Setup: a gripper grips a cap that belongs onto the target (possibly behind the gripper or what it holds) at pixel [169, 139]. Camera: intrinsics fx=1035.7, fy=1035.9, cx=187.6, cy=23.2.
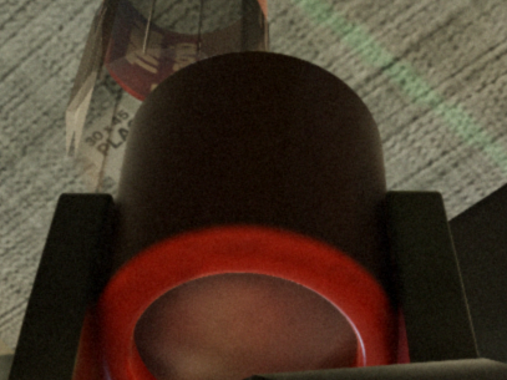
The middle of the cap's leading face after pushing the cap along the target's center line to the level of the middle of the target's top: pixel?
(252, 136)
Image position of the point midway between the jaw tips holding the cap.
(254, 244)
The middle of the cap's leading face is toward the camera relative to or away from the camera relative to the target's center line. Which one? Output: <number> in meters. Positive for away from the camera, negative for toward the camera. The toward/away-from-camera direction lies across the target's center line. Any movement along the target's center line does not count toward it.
-0.0014
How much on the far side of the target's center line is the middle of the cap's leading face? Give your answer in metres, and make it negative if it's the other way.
-0.0014
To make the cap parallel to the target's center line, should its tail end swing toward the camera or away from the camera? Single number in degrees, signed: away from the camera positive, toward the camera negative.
-4
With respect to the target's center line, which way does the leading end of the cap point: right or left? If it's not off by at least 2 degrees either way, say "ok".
ok
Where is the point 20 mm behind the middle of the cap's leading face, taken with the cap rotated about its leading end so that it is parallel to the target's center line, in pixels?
(254, 245)
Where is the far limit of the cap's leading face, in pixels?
(245, 258)
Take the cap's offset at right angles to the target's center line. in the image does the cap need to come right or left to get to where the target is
left
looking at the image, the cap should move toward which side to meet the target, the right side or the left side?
the left side
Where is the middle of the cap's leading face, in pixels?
(253, 160)
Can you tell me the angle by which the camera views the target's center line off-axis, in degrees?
33
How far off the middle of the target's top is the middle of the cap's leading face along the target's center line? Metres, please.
0.0065 m
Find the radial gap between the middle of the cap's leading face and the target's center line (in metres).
0.0131
